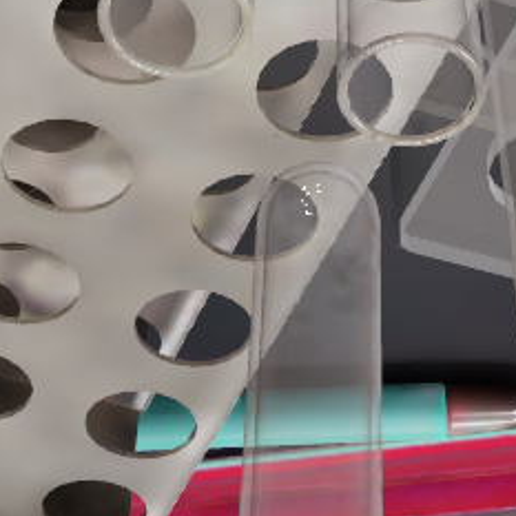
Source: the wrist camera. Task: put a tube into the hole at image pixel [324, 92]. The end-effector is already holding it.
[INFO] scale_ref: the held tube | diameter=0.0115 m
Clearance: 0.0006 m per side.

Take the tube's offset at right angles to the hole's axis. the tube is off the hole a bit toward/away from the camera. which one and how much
away, 9 mm

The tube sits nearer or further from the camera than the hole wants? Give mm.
Further, 9 mm.

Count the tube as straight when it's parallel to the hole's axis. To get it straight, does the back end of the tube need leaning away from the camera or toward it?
Toward the camera
